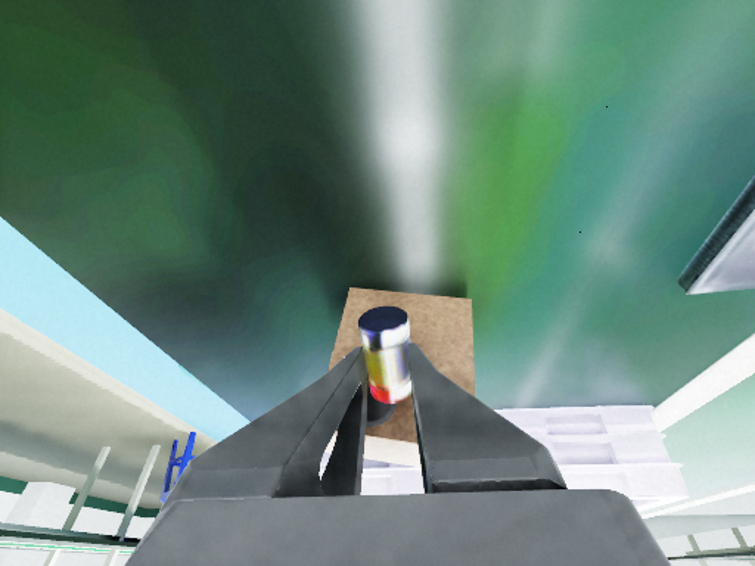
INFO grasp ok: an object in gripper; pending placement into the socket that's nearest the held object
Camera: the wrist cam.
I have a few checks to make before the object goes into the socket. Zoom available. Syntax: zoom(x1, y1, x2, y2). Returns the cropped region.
zoom(280, 310, 460, 490)
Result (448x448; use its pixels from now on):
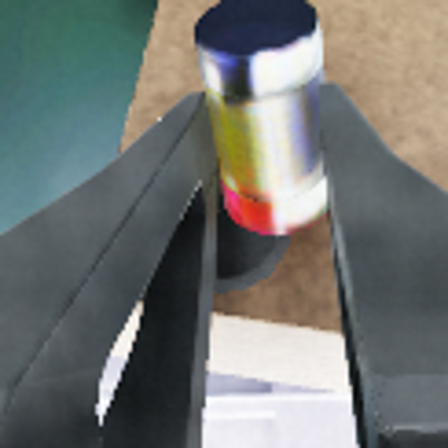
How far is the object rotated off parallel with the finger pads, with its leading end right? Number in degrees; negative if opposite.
1
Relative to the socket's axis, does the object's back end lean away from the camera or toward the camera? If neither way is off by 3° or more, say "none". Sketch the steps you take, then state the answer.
If it were straight, the object would be seen about 23° from end-on
It's seen about 47° from end-on
Its back end leans 47 - 23 = 24° away from the camera, so its leading end points toward the camera
Final answer: Away
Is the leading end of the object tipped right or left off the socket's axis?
Right
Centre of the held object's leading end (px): (280, 193)
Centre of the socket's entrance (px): (224, 220)
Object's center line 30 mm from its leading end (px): (258, 42)
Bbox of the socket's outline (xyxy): [167, 167, 280, 279]
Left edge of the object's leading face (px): (224, 201)
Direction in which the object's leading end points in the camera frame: [0.13, 0.90, 0.43]
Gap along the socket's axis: 7.9 mm
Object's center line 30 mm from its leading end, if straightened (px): (280, 103)
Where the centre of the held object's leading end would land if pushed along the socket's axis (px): (280, 213)
